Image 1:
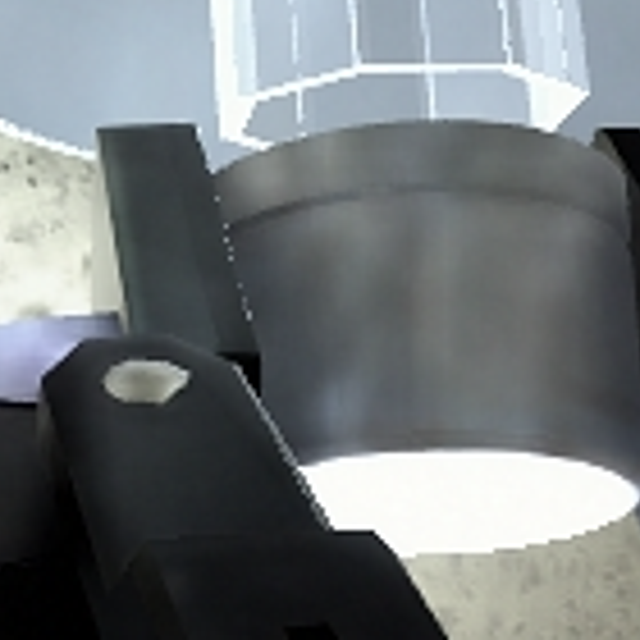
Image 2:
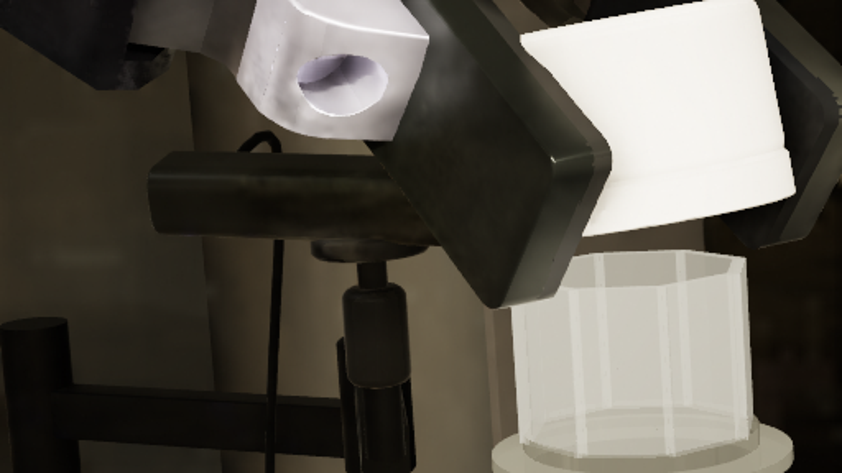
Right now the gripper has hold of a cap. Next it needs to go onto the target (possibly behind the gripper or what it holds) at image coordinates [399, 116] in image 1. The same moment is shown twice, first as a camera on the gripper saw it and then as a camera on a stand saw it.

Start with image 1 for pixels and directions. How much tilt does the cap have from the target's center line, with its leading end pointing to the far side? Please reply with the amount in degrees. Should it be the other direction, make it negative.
8.7

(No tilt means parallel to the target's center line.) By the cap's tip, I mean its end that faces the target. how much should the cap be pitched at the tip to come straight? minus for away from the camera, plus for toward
+8.7°

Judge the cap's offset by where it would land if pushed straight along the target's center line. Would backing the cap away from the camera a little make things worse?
Yes

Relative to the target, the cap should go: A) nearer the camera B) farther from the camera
A
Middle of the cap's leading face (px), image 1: x=401, y=205
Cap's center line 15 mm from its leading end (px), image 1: x=419, y=410
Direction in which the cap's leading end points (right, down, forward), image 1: [0.00, -0.87, 0.49]
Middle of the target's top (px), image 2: x=628, y=268
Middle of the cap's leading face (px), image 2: x=648, y=219
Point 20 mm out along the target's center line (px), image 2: x=618, y=84
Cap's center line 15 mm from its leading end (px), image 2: x=624, y=80
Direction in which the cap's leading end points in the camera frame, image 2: [0.17, 0.98, 0.04]
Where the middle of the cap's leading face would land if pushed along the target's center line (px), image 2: x=650, y=271
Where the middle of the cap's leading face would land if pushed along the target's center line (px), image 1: x=394, y=129

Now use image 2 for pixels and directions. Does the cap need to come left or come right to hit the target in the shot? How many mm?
Left, 2.4 mm

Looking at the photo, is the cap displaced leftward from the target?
No

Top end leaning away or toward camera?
away

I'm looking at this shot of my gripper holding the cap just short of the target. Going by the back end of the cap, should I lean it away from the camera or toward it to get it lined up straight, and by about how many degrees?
Toward the camera, 5.6°
